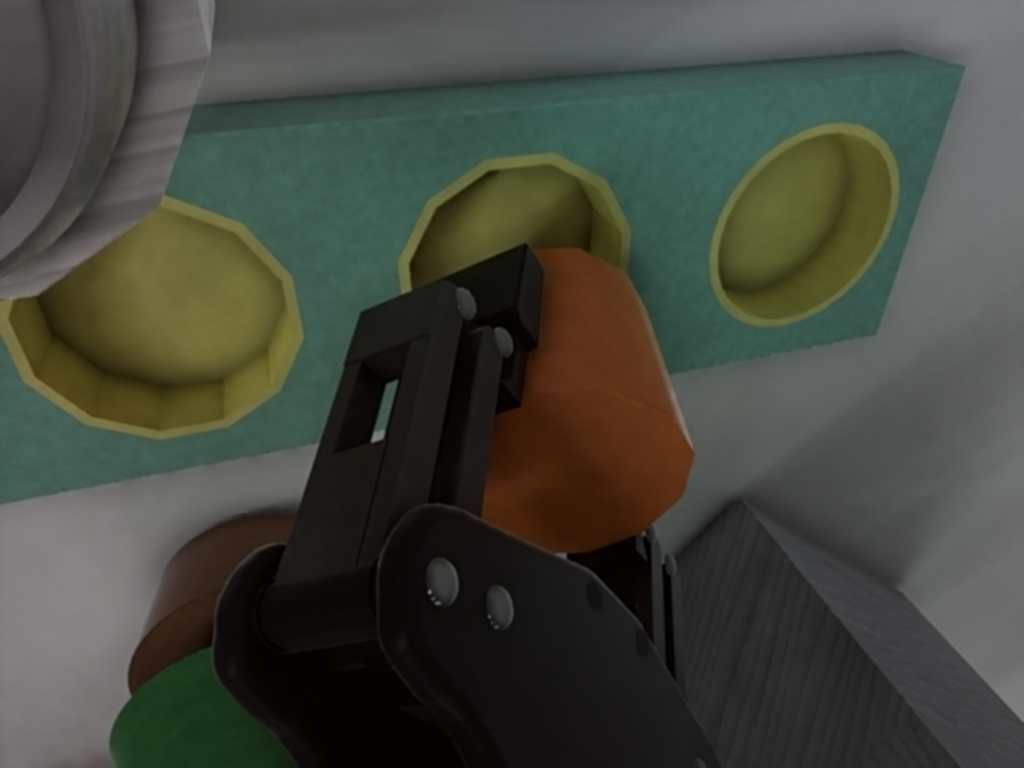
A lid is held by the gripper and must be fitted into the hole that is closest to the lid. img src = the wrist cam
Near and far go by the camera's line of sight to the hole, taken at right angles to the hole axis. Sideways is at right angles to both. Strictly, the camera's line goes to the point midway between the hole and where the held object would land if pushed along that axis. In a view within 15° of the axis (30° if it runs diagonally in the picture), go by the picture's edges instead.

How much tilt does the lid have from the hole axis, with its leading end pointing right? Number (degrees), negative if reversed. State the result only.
16
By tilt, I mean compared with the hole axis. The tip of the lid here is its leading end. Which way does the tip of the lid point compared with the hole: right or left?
Right
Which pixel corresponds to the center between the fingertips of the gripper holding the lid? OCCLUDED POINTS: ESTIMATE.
(556, 370)
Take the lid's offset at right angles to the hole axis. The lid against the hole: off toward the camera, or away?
away
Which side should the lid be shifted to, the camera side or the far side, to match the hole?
The camera side, 10 mm.
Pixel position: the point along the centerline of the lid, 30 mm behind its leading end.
(560, 439)
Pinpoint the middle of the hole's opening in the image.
(519, 275)
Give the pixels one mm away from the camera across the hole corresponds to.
4.1
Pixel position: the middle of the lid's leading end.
(543, 334)
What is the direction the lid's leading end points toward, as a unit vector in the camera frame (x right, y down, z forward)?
[-0.07, -0.68, 0.73]
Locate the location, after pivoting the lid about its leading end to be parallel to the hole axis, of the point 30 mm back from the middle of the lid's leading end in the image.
(600, 418)
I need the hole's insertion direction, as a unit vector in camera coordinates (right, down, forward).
[-0.30, -0.55, 0.78]
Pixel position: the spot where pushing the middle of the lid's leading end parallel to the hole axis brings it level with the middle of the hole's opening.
(531, 317)
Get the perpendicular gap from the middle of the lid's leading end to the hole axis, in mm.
11 mm
